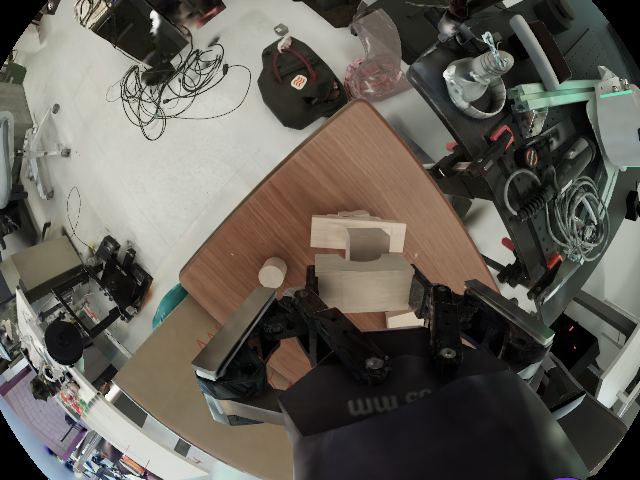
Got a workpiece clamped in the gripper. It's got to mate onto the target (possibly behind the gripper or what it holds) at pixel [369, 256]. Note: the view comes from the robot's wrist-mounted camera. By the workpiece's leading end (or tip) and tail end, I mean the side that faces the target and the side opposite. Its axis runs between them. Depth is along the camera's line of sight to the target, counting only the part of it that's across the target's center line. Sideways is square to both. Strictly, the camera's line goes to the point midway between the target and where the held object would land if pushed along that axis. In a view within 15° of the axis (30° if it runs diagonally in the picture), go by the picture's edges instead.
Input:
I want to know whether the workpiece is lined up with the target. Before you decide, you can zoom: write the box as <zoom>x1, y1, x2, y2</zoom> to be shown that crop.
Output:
<zoom>300, 210, 430, 340</zoom>
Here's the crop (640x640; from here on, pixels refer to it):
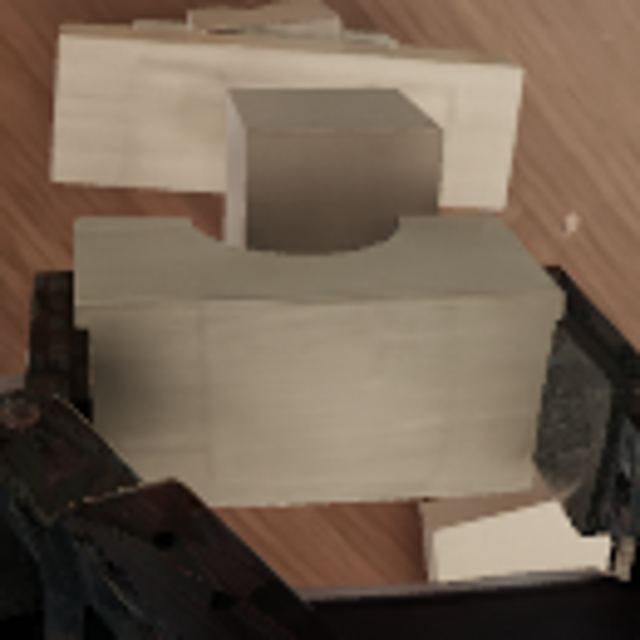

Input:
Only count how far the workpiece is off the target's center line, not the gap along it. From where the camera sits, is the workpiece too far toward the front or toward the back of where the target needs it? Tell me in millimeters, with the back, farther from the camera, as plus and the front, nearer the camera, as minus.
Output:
+6.6 mm

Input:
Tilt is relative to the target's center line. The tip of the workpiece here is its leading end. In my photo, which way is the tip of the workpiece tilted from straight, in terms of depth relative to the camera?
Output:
Toward the camera

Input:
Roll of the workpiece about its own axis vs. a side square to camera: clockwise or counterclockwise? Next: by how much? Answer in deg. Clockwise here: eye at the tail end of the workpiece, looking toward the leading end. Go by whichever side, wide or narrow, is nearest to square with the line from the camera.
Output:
Clockwise, 23 degrees

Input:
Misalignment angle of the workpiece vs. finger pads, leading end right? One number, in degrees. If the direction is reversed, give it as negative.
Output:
0

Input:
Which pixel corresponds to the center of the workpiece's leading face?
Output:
(286, 309)

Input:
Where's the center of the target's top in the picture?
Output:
(342, 229)

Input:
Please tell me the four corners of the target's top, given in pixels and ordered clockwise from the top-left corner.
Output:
(243, 128), (447, 127), (433, 324), (238, 329)

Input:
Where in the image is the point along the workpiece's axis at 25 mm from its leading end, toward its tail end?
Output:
(317, 392)

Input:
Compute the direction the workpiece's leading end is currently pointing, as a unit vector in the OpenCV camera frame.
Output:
[-0.02, -0.29, 0.96]

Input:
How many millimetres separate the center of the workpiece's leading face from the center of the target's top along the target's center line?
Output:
2.5 mm

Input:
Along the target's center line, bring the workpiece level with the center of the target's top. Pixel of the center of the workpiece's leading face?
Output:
(283, 303)

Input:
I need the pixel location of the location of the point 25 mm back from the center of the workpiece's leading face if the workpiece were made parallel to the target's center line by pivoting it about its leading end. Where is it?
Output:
(312, 384)
